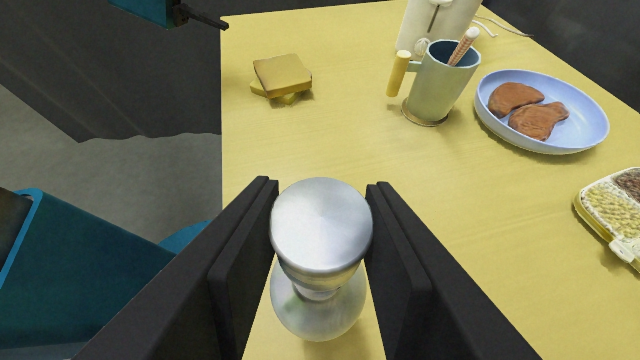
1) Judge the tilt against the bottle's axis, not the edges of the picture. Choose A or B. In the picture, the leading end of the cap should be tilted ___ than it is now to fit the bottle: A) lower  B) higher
B
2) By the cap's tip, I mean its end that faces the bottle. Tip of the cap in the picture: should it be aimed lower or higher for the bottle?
higher
